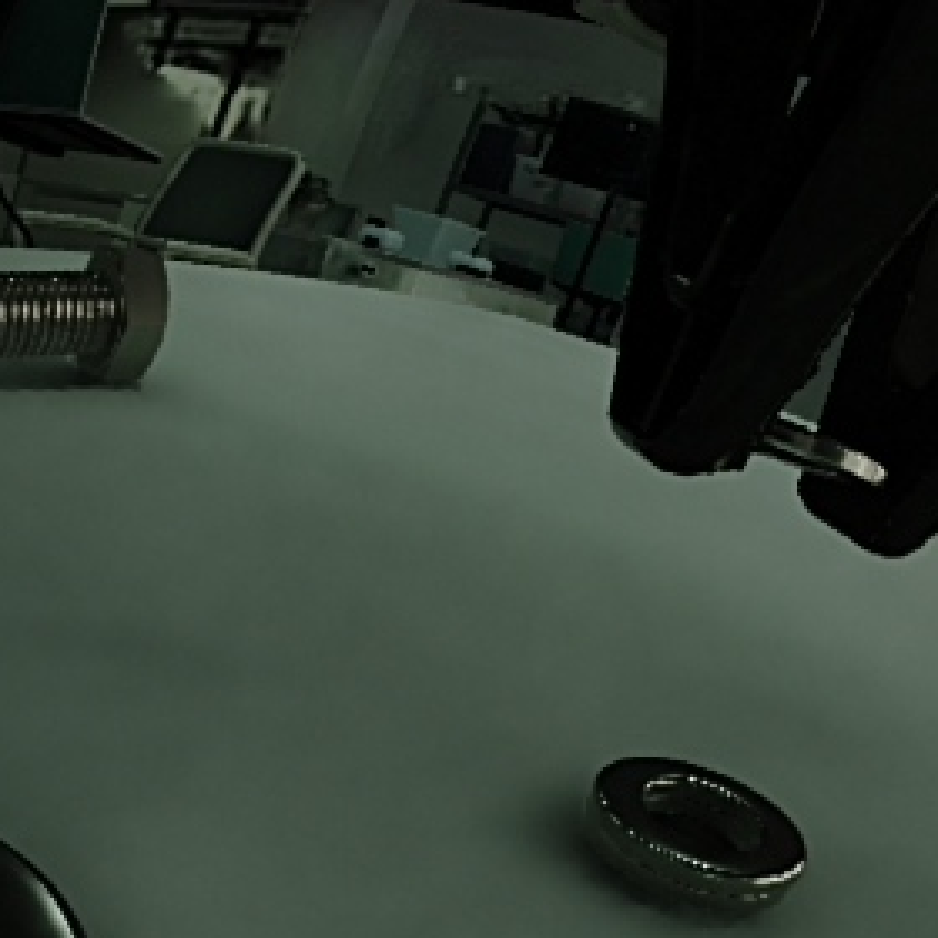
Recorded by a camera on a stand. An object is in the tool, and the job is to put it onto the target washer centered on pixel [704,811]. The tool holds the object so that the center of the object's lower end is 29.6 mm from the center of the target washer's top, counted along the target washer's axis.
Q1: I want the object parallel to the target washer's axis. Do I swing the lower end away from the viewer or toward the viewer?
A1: Away
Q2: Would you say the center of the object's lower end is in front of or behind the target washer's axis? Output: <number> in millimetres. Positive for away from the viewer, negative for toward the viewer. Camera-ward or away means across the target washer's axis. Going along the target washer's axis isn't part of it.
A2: 9.4
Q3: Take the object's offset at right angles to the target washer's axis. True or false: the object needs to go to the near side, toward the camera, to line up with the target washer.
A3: True
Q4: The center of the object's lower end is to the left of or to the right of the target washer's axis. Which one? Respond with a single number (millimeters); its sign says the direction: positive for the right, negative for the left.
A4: -5.8
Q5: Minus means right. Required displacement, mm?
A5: -5.8 mm
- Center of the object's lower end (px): (775, 452)
